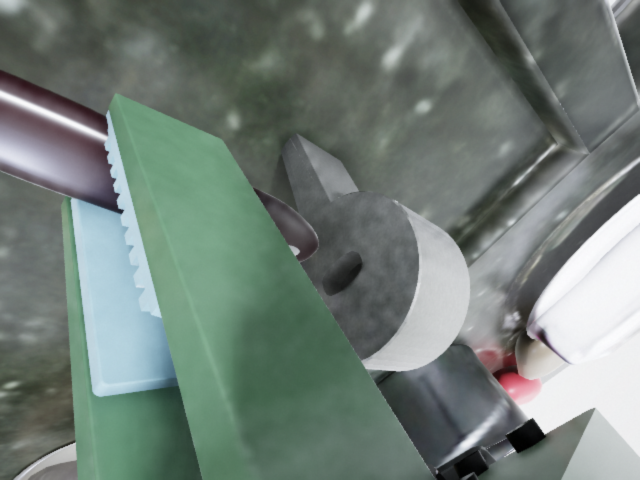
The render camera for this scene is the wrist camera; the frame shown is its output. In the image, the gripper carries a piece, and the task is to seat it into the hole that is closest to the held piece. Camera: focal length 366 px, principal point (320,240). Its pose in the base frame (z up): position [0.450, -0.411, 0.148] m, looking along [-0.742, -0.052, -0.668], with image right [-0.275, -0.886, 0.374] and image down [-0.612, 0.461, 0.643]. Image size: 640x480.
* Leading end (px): (312,250)
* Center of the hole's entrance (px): (341,273)
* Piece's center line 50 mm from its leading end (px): (138,179)
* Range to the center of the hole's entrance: 12.6 cm
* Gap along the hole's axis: 19.8 mm
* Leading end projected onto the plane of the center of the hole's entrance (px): (354,265)
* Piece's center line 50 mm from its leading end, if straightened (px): (139,188)

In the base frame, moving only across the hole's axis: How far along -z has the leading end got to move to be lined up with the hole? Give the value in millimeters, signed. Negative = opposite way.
1.8

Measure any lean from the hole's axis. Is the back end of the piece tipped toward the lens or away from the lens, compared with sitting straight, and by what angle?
Away from the lens, 5°

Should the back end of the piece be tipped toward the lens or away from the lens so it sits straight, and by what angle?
Toward the lens, 5°

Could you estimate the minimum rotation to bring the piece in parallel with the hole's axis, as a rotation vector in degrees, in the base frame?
[3, -4, -1]

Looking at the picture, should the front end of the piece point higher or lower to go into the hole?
higher

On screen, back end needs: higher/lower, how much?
Lower, 2°

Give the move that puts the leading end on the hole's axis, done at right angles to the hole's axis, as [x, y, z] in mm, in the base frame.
[-3.0, 4.9, -1.8]

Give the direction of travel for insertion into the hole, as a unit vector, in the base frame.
[-0.85, -0.53, 0.00]

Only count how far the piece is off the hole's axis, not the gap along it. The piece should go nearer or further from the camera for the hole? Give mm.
Further, 4.6 mm.

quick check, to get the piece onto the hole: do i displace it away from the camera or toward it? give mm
away from the camera, 4.6 mm
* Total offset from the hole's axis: 6.0 mm
